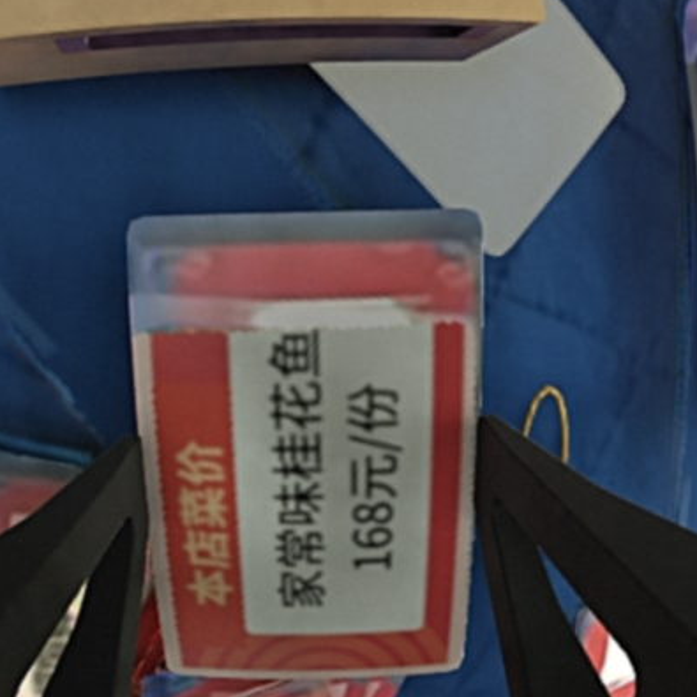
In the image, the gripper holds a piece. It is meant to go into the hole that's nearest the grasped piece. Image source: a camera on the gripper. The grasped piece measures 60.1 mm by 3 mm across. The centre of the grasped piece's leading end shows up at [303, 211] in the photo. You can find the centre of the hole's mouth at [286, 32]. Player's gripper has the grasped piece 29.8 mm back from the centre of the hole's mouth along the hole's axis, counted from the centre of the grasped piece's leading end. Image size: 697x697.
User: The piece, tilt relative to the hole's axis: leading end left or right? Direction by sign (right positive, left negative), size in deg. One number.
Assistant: 4

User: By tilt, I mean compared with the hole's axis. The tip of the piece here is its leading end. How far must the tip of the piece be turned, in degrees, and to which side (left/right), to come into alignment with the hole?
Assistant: 4 degrees, left

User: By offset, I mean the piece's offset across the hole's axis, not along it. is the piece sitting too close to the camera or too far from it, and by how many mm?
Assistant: too far from the camera, 3.2 mm

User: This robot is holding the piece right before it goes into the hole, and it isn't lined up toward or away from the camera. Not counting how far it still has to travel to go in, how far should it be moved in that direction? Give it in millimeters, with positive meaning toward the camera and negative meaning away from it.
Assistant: +3.2 mm

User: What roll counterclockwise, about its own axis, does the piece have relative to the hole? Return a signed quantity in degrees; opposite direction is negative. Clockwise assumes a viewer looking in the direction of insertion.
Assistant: 13

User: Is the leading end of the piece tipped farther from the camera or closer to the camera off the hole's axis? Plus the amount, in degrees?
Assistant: farther, 1 degree

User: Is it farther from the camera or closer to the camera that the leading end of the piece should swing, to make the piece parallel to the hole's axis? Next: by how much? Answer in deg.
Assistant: closer, 1 degree

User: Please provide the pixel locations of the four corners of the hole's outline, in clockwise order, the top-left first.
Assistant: [84, 37], [475, 26], [455, 37], [89, 50]

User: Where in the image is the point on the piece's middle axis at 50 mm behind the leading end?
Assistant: [309, 493]

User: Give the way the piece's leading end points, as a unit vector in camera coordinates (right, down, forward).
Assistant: [-0.02, -1.00, -0.03]

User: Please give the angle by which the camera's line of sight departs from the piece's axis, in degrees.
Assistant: 90 degrees

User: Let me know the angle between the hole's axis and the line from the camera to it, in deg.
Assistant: 75 degrees

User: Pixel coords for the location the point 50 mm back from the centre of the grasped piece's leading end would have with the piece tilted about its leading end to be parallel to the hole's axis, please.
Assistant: [327, 491]

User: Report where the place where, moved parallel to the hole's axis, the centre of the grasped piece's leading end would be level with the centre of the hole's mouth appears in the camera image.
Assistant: [288, 37]
